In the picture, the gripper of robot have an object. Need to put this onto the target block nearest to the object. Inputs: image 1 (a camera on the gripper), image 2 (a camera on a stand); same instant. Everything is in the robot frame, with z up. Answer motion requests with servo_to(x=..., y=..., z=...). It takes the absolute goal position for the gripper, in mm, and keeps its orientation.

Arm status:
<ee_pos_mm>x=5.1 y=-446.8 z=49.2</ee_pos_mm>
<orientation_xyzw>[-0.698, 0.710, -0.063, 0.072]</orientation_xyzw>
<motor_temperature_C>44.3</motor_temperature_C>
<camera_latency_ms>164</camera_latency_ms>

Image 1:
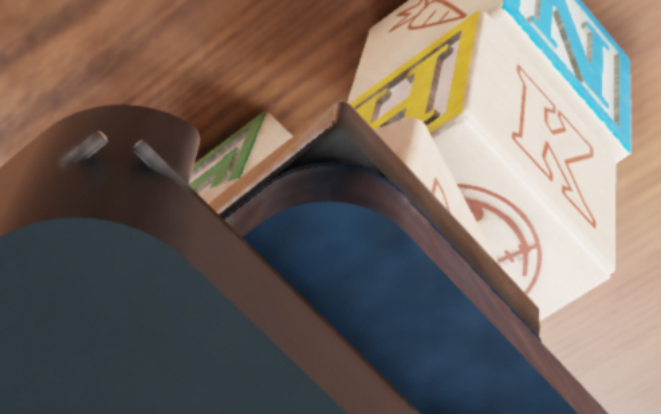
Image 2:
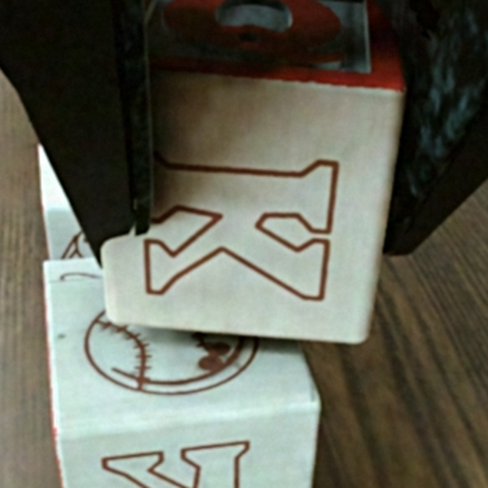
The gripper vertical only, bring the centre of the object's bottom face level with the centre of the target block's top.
servo_to(x=5.1, y=-446.8, z=43.4)
